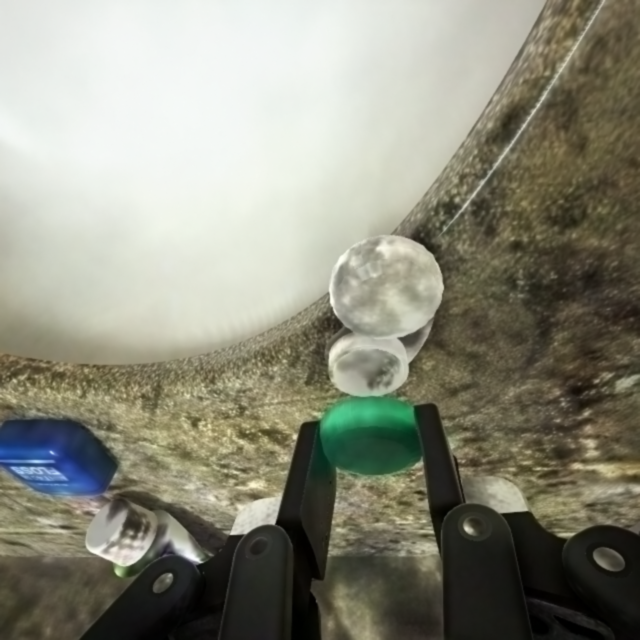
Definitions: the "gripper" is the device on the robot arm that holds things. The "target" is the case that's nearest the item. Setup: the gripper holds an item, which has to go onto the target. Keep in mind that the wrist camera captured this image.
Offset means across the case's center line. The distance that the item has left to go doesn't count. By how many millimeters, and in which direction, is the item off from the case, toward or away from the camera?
3.7 mm away from the camera
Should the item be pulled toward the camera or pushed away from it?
pulled
